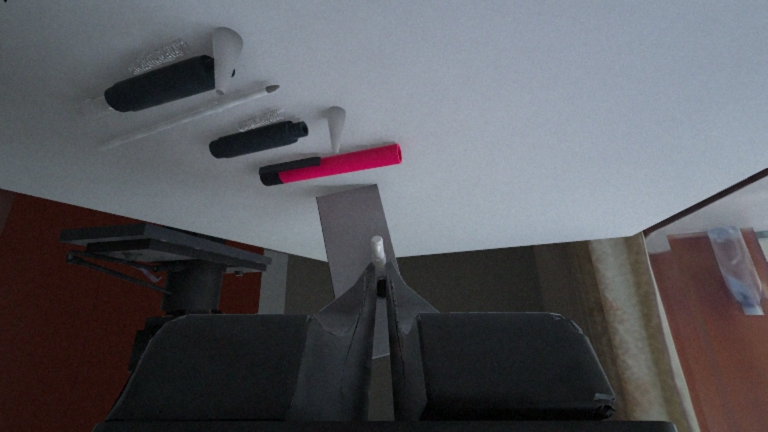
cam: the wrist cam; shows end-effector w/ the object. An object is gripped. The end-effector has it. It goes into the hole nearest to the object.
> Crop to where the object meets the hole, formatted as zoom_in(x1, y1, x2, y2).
zoom_in(330, 210, 430, 310)
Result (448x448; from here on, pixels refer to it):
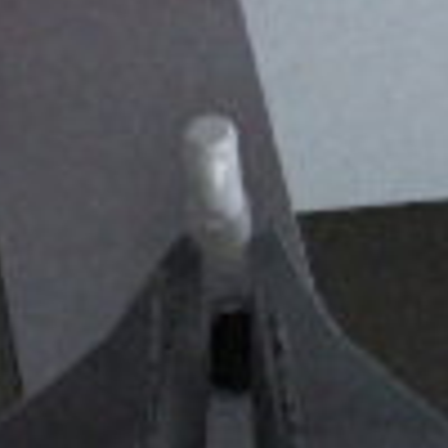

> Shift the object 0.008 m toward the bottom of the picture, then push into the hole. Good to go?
No. Swing the object's tail end 3° to the right and 28° toward the bottom of the picture, pivoting on its leading end. Then make that move, and slide it straight in.
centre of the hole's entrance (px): x=237, y=347
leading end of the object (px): x=224, y=257
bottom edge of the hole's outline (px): x=237, y=393
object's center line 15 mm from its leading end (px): x=214, y=173
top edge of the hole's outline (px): x=237, y=302
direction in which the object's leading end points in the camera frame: [0.06, 0.70, 0.71]
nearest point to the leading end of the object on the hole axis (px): x=232, y=332
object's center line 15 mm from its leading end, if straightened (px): x=220, y=239
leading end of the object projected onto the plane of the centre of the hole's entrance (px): x=230, y=285
